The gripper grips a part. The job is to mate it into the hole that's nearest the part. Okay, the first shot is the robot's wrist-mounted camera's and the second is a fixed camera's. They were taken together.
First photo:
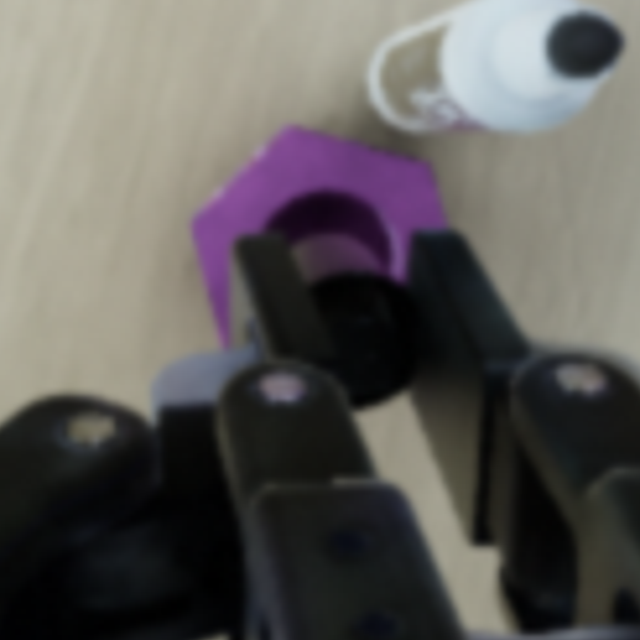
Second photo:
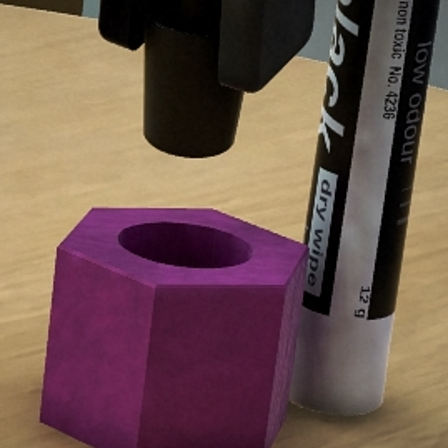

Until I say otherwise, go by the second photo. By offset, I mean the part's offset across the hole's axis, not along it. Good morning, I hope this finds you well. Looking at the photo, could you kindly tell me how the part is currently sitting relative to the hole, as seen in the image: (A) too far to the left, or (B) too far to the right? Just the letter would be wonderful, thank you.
A
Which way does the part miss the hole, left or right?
left
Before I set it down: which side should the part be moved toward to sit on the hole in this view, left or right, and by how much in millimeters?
Right, 2 millimeters
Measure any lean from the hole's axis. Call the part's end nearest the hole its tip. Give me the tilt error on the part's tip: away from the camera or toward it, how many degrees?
Away from the camera, 12°
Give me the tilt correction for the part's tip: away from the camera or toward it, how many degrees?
Toward the camera, 12°
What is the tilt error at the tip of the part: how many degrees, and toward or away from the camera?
12° away from the camera
